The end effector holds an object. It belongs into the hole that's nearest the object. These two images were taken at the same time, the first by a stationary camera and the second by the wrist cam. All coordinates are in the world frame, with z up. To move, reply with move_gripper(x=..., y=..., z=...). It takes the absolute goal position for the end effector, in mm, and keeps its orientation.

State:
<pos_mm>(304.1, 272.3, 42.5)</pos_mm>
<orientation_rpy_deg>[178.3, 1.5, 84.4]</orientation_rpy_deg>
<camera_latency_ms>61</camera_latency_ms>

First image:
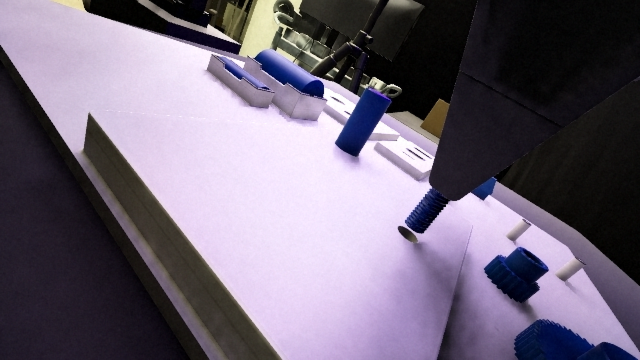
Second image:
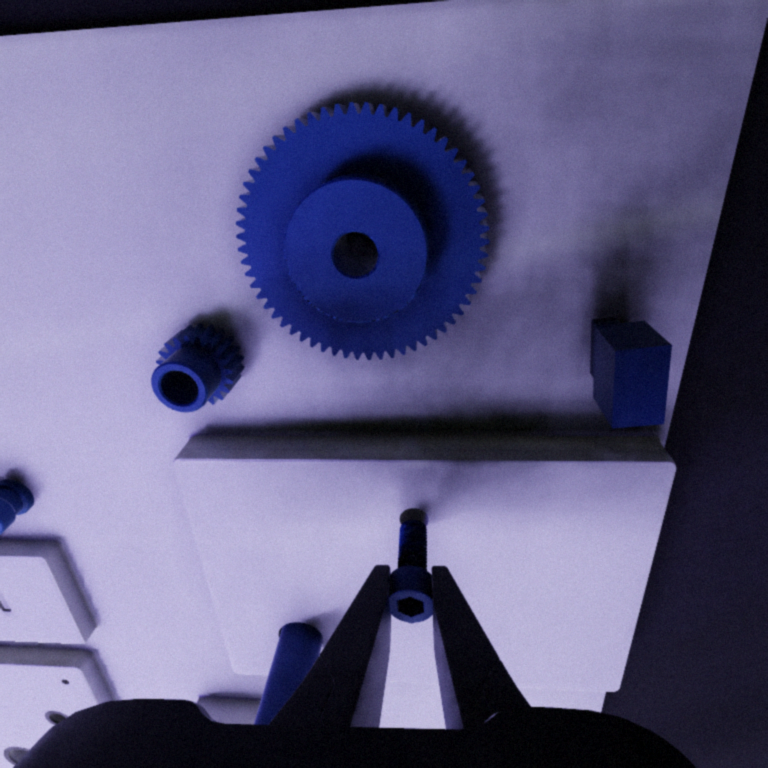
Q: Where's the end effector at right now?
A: (304.1, 272.3, 42.5)

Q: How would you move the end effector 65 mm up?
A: move_gripper(x=304.1, y=272.3, z=107.5)
